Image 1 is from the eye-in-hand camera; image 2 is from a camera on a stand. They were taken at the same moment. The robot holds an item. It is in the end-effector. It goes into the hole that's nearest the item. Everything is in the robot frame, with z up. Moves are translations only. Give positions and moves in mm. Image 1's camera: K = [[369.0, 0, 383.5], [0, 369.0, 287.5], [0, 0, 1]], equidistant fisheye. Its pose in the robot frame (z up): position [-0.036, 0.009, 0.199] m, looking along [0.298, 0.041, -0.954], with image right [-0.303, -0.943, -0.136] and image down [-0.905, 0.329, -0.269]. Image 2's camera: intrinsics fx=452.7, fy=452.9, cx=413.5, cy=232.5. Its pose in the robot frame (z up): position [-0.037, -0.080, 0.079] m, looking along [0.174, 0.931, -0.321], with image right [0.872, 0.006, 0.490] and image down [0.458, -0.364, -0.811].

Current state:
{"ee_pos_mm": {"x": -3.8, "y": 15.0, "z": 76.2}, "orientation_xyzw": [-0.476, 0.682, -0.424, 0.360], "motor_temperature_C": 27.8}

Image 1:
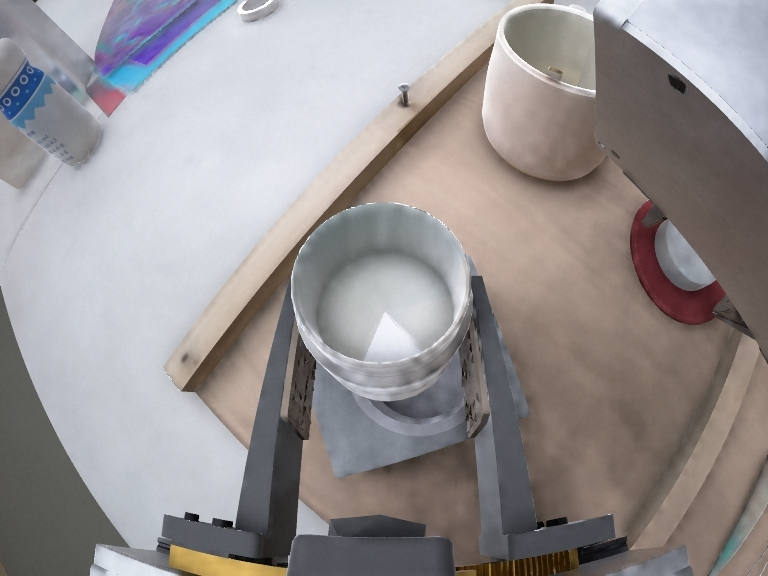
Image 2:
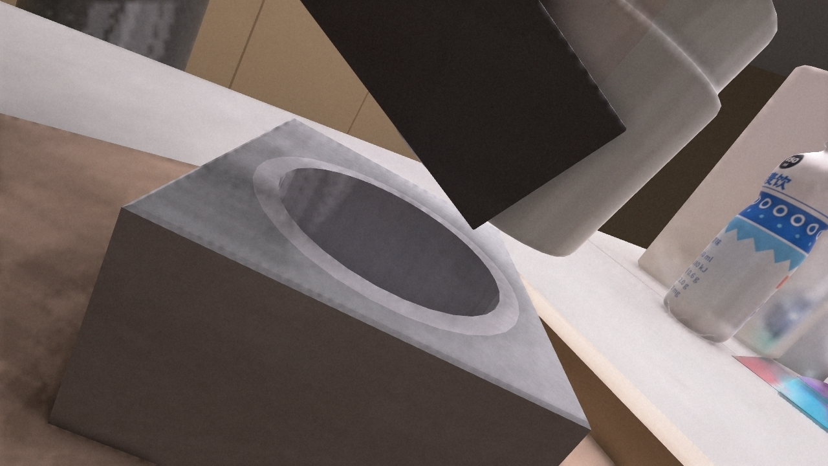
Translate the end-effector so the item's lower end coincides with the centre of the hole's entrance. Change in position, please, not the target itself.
{"x": -11.6, "y": -7.3, "z": -18.6}
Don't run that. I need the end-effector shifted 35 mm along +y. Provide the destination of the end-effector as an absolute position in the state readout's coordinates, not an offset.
{"x": -3.8, "y": 50.0, "z": 76.2}
